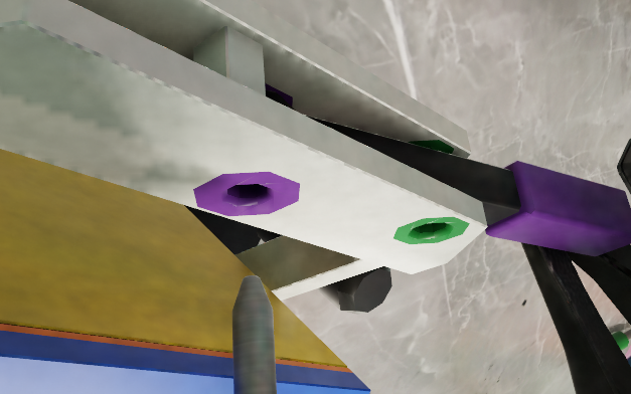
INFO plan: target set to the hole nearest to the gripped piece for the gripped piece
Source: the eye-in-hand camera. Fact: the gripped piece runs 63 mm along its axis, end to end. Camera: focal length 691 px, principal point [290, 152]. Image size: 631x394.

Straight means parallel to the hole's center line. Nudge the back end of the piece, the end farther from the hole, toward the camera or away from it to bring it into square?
Toward the camera

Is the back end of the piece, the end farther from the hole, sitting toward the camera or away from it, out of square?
Away from it

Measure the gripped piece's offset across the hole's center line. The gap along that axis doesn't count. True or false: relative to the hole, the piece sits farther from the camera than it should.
False

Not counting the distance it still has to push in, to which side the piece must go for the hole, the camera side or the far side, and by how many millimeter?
To the far side, 3 mm.
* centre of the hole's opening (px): [247, 195]
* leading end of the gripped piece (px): [251, 276]
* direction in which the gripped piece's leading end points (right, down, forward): [-0.06, -0.91, 0.40]
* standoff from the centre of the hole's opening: 15 mm
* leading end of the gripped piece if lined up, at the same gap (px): [251, 283]
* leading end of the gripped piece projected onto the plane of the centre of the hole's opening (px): [247, 187]
